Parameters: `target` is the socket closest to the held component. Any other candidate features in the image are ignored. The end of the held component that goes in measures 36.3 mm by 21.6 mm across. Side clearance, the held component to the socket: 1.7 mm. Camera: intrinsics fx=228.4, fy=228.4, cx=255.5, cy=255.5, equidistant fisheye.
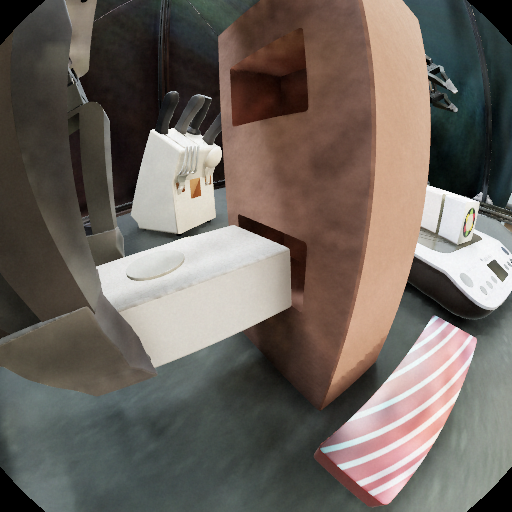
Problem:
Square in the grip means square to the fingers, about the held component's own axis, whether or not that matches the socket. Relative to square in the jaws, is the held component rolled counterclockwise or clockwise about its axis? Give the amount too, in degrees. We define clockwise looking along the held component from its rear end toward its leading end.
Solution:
0 degrees

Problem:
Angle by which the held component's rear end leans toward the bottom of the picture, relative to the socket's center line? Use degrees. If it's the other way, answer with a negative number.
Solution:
1

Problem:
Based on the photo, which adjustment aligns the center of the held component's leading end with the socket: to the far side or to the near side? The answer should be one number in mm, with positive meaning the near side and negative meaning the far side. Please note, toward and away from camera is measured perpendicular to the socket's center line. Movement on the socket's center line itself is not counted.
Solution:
2.7

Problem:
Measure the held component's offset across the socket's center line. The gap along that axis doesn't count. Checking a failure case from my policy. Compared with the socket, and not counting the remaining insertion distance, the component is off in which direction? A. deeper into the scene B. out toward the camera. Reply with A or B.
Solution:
A

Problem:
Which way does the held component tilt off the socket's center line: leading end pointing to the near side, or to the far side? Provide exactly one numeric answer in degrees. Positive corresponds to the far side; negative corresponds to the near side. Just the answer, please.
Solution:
-1

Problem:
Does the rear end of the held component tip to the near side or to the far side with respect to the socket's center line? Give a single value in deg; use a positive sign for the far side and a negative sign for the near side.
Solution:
1

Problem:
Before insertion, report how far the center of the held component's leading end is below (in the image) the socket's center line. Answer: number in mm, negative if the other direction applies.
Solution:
0.3

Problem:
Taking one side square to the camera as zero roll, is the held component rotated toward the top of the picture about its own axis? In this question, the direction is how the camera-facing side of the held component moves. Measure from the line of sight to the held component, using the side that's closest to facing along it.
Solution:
no

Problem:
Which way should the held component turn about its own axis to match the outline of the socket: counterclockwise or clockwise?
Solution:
clockwise

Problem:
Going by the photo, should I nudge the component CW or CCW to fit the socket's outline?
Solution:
Nudge it 3° CW.

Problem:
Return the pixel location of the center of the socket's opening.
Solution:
[266, 258]

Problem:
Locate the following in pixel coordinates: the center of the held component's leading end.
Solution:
[260, 261]

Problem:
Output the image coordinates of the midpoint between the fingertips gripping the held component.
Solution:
[133, 331]

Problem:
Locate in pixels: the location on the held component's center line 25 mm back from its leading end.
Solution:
[197, 284]

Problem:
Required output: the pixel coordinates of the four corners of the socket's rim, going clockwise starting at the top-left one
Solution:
[237, 213], [307, 243], [301, 313], [241, 267]

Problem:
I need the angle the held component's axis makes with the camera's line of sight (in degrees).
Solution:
62

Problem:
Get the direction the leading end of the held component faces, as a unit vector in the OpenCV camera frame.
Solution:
[0.84, -0.29, 0.45]

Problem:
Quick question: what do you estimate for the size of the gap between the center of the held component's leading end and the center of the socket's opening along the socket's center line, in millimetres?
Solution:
1.3

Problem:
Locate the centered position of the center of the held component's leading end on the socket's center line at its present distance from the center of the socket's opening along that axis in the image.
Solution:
[263, 259]

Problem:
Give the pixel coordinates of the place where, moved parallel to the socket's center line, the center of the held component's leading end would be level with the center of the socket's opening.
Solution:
[263, 260]
